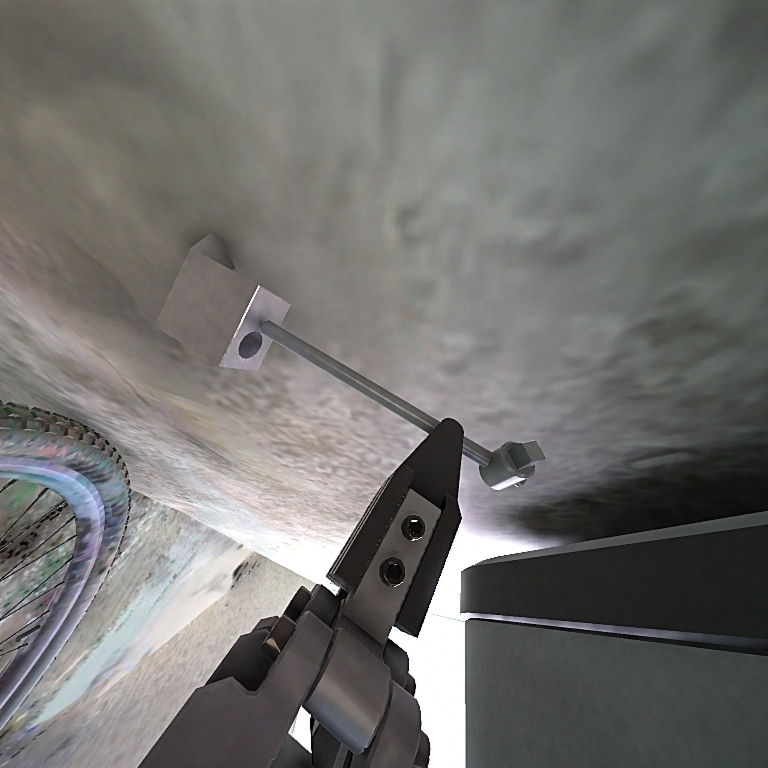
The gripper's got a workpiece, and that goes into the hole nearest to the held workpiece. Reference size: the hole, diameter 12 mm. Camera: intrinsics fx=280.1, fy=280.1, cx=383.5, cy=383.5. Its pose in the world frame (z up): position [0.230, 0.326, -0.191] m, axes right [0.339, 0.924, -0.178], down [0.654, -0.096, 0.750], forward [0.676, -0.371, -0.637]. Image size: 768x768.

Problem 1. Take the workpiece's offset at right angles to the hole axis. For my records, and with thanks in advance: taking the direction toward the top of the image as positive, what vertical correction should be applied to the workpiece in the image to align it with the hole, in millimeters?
-9.2 mm
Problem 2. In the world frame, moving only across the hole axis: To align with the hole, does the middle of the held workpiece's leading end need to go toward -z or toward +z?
+z
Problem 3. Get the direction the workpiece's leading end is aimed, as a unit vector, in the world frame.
[-0.54, -0.79, -0.30]
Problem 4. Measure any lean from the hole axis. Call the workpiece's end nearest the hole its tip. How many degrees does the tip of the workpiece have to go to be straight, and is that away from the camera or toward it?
4°, away from the camera
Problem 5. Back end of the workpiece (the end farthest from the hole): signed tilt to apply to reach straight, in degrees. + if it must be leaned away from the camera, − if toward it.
-4°
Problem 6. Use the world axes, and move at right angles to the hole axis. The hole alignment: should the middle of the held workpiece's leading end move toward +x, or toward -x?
+x
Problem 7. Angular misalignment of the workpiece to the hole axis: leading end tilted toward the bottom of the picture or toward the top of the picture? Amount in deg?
Up, 1°
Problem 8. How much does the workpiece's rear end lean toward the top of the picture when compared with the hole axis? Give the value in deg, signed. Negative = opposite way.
-1
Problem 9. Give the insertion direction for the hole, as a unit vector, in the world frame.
[-0.48, -0.81, -0.33]
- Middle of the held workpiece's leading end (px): (263, 325)
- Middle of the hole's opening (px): (250, 345)
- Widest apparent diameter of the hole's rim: 31 px
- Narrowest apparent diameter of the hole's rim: 19 px
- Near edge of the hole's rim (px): (241, 340)
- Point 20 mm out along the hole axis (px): (291, 369)
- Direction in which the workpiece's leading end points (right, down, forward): [-0.85, -0.50, 0.12]
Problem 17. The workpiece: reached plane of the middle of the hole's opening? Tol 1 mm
Yes
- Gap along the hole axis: 0.4 mm
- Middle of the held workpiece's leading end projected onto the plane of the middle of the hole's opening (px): (263, 325)
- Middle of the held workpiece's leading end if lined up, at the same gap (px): (251, 345)
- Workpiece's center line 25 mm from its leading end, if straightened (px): (315, 355)
